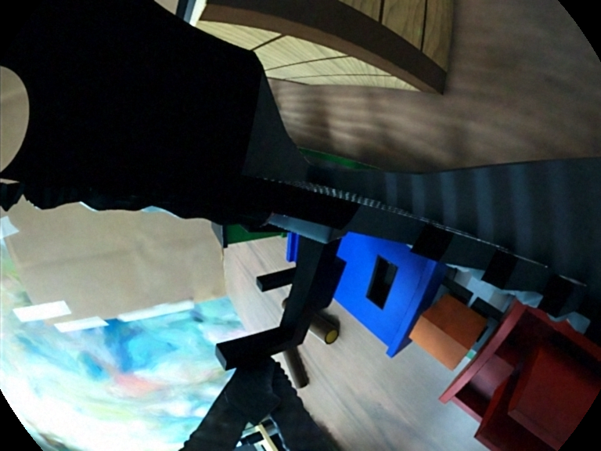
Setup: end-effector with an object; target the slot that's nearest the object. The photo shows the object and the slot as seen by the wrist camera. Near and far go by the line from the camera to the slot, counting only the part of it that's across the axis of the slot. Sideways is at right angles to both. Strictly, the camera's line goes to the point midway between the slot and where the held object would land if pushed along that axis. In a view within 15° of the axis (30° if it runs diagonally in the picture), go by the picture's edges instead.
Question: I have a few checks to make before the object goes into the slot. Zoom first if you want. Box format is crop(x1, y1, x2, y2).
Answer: crop(170, 150, 470, 450)
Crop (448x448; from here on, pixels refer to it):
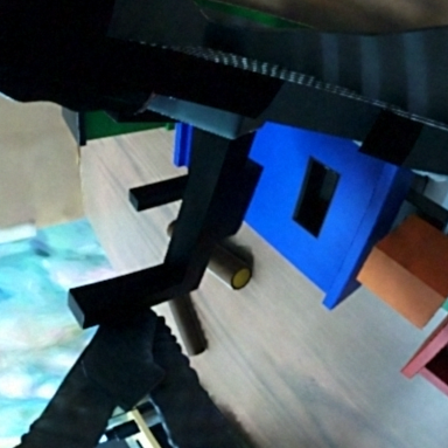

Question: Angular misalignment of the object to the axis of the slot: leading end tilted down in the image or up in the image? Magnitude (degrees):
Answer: 3° down

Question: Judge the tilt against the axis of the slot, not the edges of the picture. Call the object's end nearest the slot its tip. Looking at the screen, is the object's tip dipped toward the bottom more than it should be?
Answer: Yes

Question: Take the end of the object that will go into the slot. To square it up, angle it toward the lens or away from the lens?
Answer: Toward the lens

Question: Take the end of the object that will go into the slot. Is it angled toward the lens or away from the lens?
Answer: Away from the lens

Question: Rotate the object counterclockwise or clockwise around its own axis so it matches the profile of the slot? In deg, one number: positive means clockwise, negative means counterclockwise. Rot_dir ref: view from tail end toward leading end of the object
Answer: 0

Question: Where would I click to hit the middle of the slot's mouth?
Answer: [314, 199]

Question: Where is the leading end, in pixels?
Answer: [243, 192]

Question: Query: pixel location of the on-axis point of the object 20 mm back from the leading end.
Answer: [183, 206]

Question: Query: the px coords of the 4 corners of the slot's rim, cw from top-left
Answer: [311, 159], [337, 175], [316, 235], [294, 218]

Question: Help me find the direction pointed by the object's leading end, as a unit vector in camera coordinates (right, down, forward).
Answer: [0.73, 0.02, 0.68]

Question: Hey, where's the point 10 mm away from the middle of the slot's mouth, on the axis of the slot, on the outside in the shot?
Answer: [291, 209]

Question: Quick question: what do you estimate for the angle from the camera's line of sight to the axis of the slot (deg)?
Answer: 44

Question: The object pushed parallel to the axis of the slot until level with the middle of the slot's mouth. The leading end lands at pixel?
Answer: [304, 170]

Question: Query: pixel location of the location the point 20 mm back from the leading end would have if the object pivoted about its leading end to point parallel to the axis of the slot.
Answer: [174, 215]
